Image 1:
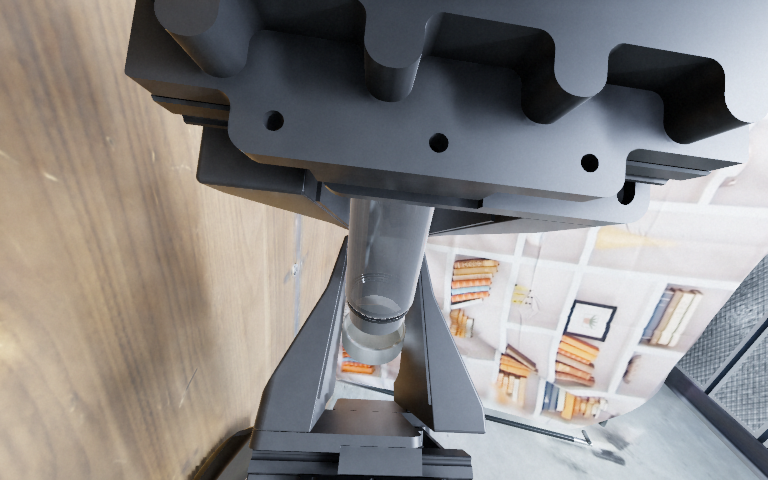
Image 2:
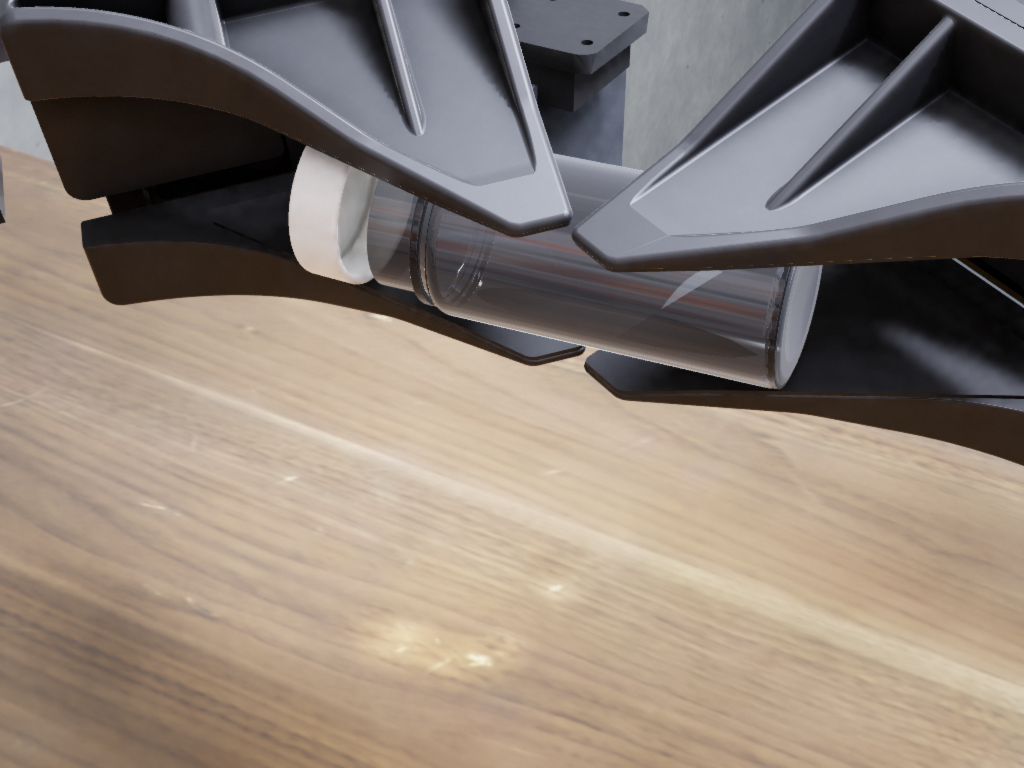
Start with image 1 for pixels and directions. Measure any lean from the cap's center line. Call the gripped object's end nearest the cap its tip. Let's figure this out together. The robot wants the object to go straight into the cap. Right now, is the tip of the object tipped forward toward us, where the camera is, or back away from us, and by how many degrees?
Back away from us, 3 degrees.
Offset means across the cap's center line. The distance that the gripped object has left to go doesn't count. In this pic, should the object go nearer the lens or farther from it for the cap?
Nearer
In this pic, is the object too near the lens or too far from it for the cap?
Too far
